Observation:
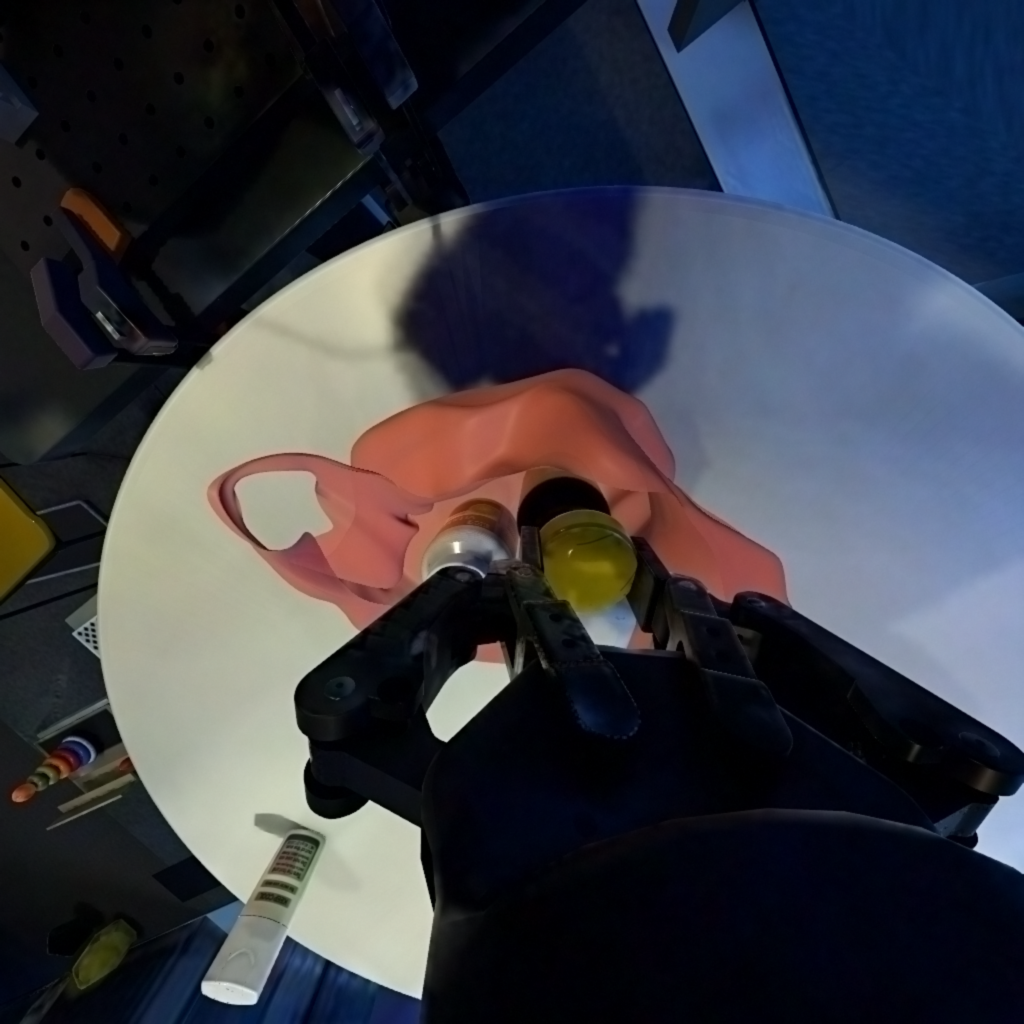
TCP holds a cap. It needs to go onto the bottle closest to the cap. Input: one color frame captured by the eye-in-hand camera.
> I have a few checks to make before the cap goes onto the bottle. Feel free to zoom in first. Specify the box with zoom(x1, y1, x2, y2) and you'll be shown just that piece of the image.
zoom(460, 440, 660, 640)
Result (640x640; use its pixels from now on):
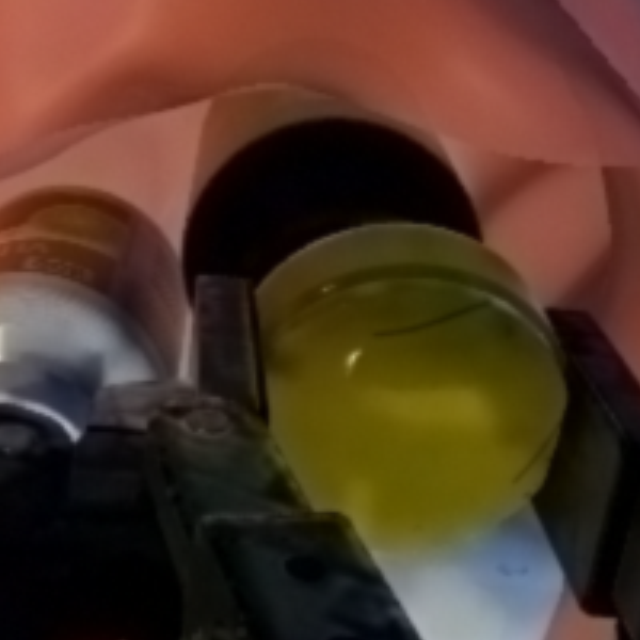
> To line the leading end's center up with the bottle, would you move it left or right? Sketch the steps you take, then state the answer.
Leading end at (387, 360), bottle at (340, 326)
Gap along the axis ≈ 22.8 mm
Pushed straight on, it lands at (372, 295)
Its miss has a component of 37.3 px right
Scale that way ≈ 6.94 px/mm
Offset = 37.3 / 6.94 = 5.4 mm
Answer: left
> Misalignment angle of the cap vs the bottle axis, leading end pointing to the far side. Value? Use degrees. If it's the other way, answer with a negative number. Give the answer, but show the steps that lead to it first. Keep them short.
Leading end at (387, 360)
10 mm back along its center line: (397, 407)
If it were straight, that would be at (395, 394)
The difference has a component of 13.7 px to the far side
At about 7.5 px/mm, that's 13.7 / 7.5 = 1.8 mm
Its rear end leans asin(1.8 / 10) = 10° that way, so its leading end points to the near side
Answer: -10
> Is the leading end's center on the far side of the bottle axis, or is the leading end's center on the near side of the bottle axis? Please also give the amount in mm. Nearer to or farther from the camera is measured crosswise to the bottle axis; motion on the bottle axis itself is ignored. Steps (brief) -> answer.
Leading end at (387, 360), bottle at (340, 326)
Gap along the axis ≈ 22.8 mm
Pushed straight on, it lands at (372, 295)
Its miss has a component of 25.0 px to the near side
Scale that way ≈ 6.38 px/mm
Offset = 25.0 / 6.38 = 3.9 mm
Answer: near side, 3.9 mm
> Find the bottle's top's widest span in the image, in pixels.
219 px
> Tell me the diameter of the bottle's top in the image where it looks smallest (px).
199 px
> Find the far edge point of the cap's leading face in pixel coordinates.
(409, 480)
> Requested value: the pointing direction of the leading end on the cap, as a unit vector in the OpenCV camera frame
[0.03, -0.48, 0.88]
